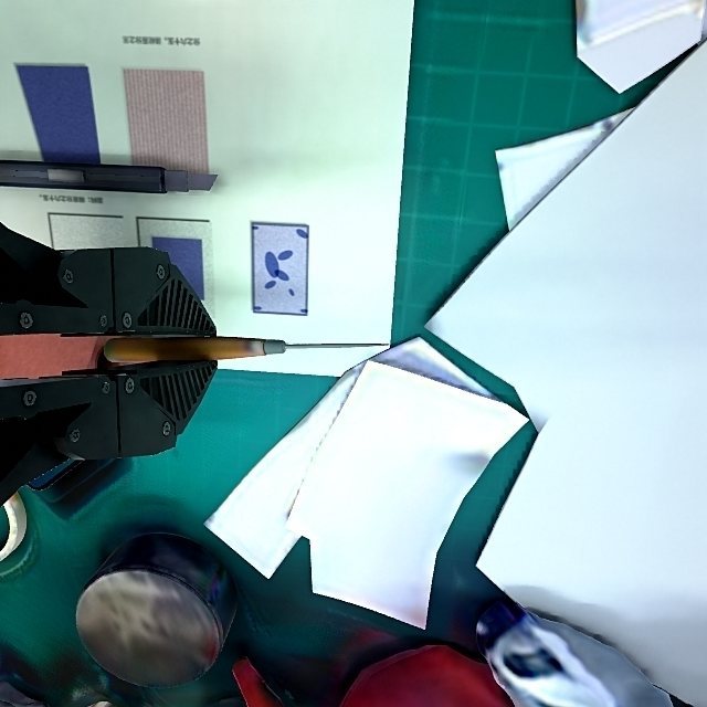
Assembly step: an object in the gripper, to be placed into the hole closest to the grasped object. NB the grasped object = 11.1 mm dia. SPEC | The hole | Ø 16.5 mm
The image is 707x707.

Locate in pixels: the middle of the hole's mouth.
(107, 365)
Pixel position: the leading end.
(110, 350)
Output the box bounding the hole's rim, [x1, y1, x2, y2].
[97, 347, 117, 382]
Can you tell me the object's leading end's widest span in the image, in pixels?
24
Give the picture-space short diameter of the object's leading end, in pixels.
17
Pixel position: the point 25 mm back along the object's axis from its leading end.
(158, 349)
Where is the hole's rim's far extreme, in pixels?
(117, 365)
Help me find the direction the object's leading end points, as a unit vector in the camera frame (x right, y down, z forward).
[-0.98, 0.02, 0.19]
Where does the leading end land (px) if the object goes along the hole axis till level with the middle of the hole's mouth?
(104, 349)
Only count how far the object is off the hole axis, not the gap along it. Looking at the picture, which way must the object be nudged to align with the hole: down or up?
Down
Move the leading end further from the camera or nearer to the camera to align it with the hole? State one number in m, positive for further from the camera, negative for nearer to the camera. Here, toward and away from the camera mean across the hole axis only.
0.0036
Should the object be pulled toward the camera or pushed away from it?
pushed
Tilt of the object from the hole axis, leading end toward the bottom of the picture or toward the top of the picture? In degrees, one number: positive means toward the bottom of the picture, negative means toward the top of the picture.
3
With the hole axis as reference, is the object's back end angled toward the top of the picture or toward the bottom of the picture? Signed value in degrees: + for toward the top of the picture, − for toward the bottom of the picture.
3
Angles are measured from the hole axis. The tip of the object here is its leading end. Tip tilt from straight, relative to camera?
8° away from the camera.
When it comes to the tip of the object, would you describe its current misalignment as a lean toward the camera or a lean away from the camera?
Away
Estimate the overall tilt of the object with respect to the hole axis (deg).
9
